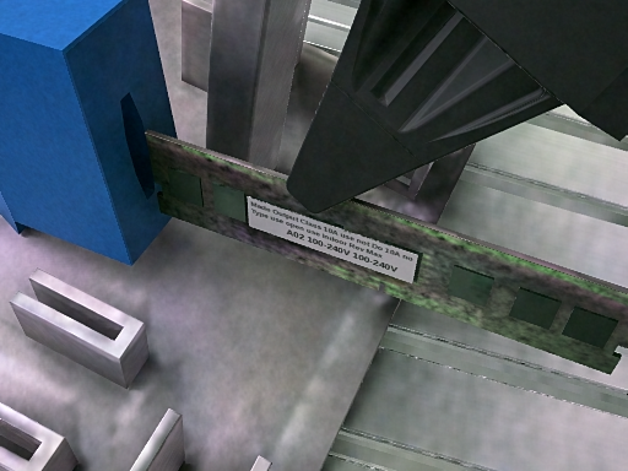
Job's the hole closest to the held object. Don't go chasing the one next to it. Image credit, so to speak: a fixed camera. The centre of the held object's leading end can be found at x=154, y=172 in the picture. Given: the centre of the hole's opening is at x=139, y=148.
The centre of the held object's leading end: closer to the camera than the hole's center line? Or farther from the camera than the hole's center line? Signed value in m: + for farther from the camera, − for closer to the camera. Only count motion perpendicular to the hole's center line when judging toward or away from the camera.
0.007
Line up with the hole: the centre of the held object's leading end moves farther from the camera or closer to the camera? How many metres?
0.007 m closer
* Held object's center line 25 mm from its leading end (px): x=232, y=200
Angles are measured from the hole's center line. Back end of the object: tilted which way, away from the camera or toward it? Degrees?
Away from the camera, 4°
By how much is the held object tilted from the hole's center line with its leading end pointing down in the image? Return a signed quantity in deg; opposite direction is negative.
-1
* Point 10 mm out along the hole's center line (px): x=169, y=158
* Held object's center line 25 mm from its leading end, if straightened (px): x=230, y=198
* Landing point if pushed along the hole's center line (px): x=146, y=170
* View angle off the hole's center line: 57 degrees
